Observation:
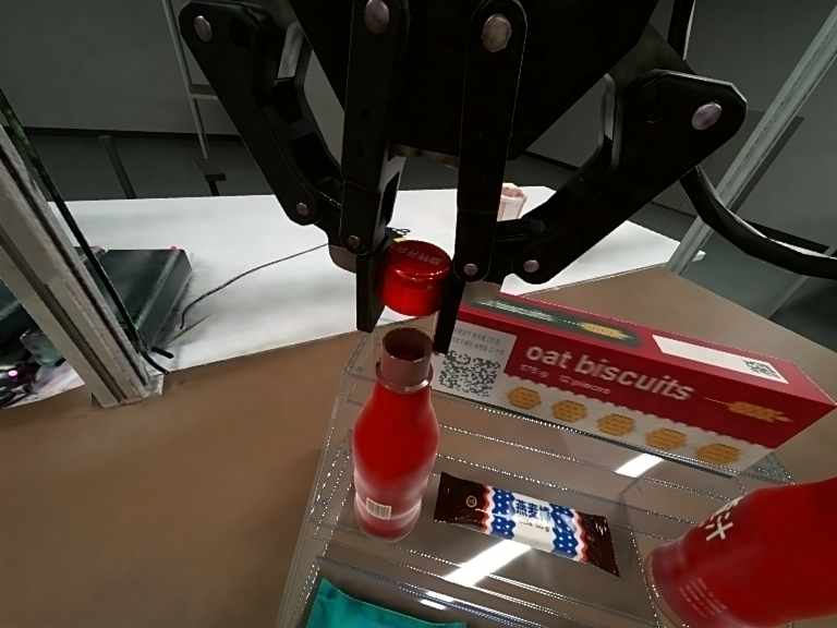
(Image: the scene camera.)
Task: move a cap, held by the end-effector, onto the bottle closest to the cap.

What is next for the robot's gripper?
Swing the cap's back end 5° away from the camera, pivoting on its bottom. Move the cap 3.1 mm toward the camera. Then slide it straight on.
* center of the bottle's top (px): (407, 343)
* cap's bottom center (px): (412, 294)
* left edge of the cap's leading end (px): (379, 289)
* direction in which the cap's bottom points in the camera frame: [-0.13, 0.74, 0.66]
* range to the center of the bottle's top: 14.5 cm
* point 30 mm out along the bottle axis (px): (414, 288)
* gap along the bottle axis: 24.7 mm
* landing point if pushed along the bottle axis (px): (407, 338)
